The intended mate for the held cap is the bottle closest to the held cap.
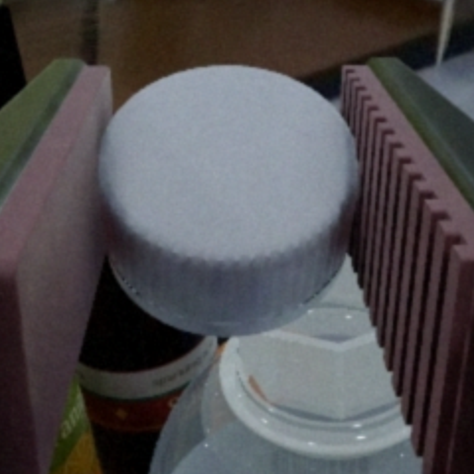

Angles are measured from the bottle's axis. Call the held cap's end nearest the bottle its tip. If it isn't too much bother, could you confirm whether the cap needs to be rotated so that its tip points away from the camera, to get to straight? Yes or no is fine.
No
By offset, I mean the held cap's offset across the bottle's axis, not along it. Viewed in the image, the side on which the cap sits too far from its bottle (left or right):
Left
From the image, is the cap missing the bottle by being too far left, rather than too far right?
Yes
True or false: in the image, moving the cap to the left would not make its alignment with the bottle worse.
False
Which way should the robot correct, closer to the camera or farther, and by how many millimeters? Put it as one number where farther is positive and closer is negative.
-1.6 mm
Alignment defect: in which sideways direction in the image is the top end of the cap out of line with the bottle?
Right
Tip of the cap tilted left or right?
Left
